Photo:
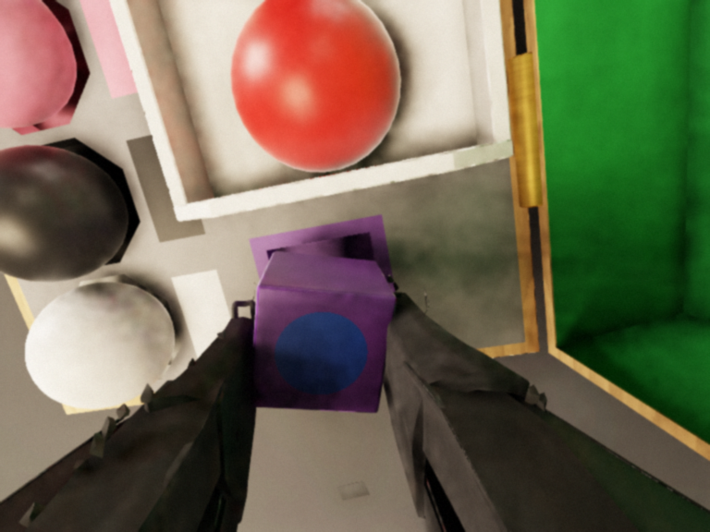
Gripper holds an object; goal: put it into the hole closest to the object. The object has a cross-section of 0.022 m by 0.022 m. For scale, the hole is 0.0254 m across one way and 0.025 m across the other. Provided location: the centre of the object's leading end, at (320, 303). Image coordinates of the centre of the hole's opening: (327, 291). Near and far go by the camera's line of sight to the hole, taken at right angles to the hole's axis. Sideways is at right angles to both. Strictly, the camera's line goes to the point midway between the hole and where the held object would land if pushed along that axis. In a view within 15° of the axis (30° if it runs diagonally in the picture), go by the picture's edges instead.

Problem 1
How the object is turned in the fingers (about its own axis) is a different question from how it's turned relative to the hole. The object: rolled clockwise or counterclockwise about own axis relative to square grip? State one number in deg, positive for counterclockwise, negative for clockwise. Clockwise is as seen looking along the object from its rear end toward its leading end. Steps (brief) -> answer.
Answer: Across its leading end, its midline runs from (269, 299) to (370, 308)
Square in the fingers, that would run from (269, 307) to (370, 300)
So it's rolled about 9° clockwise
=> -9
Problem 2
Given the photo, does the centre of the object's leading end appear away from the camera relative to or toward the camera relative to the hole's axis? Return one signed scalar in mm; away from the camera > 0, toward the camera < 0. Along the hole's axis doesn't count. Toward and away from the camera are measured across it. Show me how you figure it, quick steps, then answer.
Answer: Leading end at (320, 303), hole at (327, 291)
Gap along the axis ≈ 9.6 mm
Pushed straight in, it lands at (327, 289)
Its miss has a component of 1.4 px toward the camera
Scale that way ≈ 3.86 px/mm
Offset = 1.4 / 3.86 = 0.4 mm
=> -0.4
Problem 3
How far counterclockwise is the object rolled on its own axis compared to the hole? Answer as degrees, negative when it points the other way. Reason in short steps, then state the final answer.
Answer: Across its leading end, its midline runs from (269, 299) to (370, 308)
Matched to the hole, that would run from (270, 313) to (370, 294)
So it's rolled about 17° clockwise
=> -17
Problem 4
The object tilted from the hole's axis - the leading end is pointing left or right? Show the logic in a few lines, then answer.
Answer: Leading end at (320, 303)
20 mm back along its center line: (321, 348)
If it were straight, that would be at (301, 347)
The difference has a component of 18.9 px right
At about 5.99 px/mm, that's 18.9 / 5.99 = 3.2 mm
Its rear end leans asin(3.2 / 20) = 9° that way, so its leading end points left
=> left
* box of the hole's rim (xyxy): [266, 233, 387, 344]
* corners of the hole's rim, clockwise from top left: (266, 249), (371, 233), (387, 331), (288, 344)
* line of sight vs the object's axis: 22°
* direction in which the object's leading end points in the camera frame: [-0.09, -0.28, 0.96]
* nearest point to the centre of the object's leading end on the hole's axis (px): (321, 305)
